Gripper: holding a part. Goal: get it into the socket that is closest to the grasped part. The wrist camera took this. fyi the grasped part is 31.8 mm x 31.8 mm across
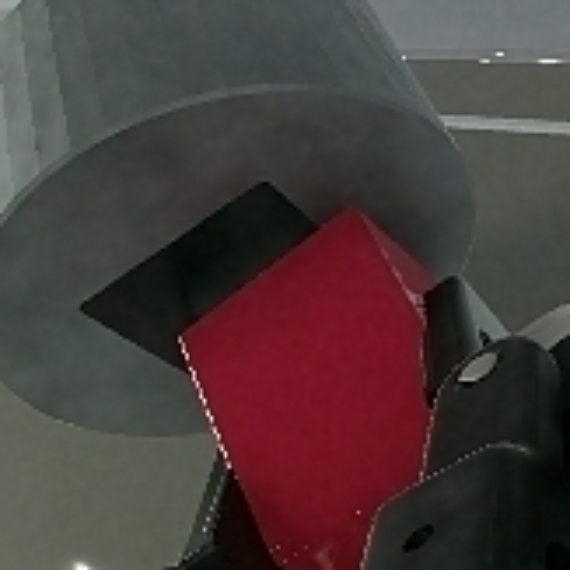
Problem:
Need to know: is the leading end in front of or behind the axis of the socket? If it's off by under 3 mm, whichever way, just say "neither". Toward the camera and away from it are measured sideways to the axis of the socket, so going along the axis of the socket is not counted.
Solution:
behind
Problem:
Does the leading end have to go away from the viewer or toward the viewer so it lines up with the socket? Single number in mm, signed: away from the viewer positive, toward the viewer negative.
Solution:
-6.0
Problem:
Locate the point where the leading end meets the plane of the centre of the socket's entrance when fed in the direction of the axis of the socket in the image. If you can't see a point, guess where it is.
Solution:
(311, 293)
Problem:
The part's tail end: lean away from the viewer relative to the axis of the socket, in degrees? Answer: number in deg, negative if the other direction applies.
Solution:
-1
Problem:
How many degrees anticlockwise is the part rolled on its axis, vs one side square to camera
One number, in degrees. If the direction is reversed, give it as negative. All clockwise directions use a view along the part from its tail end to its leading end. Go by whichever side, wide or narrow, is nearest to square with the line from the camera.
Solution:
17
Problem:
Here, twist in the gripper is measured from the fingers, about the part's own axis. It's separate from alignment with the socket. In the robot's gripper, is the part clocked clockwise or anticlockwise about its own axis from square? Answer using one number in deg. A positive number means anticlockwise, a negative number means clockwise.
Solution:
0
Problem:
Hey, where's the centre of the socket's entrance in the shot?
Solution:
(234, 295)
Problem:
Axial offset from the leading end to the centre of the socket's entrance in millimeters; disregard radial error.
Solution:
4.0 mm
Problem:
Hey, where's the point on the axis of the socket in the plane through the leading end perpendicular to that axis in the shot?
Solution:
(241, 317)
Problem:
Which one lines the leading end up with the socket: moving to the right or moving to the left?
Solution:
left
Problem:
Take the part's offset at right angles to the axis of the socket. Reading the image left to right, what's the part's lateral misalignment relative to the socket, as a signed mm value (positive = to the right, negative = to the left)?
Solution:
+10.8 mm
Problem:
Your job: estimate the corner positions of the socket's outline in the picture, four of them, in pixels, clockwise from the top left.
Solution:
(74, 308), (265, 178), (380, 281), (211, 387)
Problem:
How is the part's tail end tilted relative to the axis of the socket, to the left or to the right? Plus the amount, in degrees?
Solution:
4 deg right
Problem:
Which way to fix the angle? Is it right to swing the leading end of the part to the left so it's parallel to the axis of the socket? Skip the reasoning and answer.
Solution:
no
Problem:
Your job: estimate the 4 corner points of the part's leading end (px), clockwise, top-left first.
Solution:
(174, 338), (351, 203), (448, 289), (294, 402)
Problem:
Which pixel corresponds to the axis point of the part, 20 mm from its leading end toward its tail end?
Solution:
(374, 420)
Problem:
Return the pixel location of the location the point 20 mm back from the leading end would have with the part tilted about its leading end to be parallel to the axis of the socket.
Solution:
(365, 424)
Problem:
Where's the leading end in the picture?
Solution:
(319, 313)
